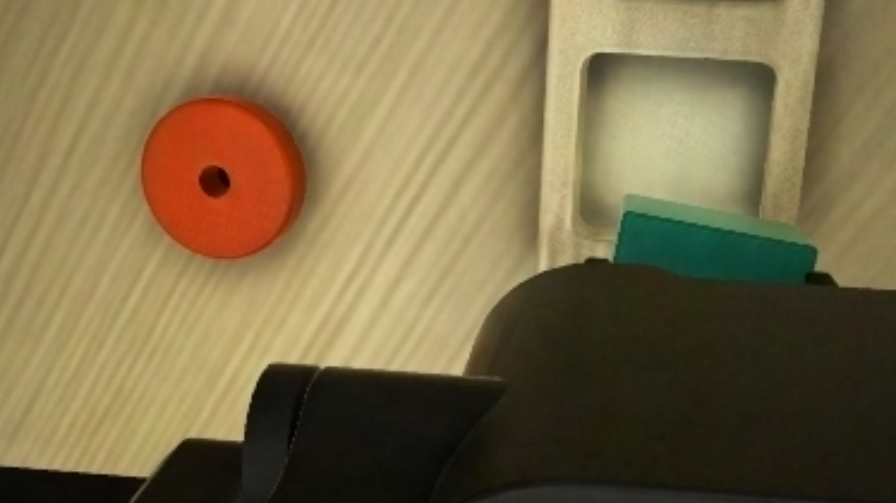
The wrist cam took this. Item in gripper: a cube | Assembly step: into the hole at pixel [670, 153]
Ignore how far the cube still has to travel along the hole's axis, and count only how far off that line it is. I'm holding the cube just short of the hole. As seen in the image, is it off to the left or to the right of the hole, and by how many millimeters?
To the right, 6.3 mm
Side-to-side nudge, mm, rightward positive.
-6.3 mm
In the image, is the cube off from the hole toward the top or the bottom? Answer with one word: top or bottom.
bottom
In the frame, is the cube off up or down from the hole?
down
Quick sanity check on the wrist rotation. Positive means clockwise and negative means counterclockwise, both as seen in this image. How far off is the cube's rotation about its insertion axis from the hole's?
7°
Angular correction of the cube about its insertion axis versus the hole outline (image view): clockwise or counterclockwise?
counterclockwise
